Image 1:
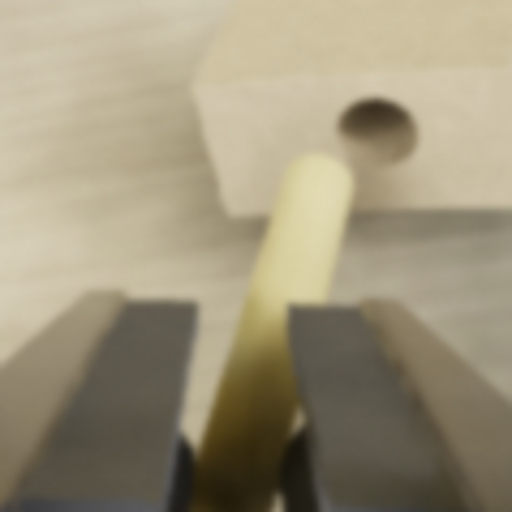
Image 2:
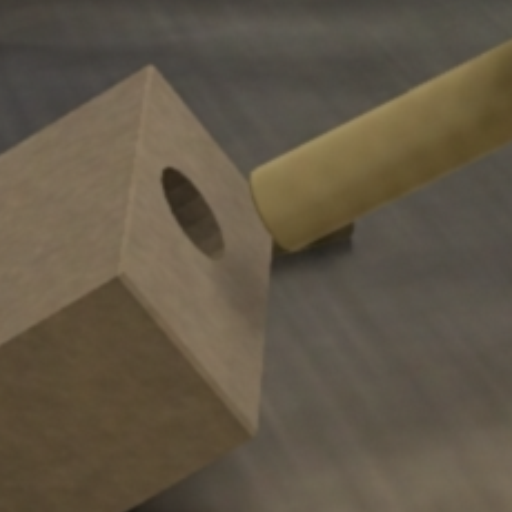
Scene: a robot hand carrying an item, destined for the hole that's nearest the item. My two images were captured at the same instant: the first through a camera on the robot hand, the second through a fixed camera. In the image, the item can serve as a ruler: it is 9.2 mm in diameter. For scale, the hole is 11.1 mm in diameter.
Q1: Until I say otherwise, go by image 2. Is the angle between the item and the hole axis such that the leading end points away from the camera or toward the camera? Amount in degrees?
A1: 0°
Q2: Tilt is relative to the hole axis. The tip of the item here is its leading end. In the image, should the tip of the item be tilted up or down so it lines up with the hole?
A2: down
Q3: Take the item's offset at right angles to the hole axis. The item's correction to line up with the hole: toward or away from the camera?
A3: Away
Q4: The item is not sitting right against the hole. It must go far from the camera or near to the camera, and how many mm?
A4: Far from the camera, by 6 mm.
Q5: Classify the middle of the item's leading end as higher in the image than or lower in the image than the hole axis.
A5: Lower
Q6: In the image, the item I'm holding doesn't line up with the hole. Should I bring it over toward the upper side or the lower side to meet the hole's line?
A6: upper
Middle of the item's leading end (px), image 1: (319, 179)
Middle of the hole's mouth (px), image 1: (377, 132)
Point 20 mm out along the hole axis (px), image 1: (359, 215)
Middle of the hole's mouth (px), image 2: (193, 213)
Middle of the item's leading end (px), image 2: (271, 211)
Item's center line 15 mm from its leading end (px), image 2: (397, 148)
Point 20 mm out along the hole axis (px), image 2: (351, 119)
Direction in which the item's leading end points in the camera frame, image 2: [-0.88, 0.43, 0.19]
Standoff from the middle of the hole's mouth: 9 mm
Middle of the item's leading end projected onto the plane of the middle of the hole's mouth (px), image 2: (196, 255)
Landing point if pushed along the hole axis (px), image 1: (330, 143)
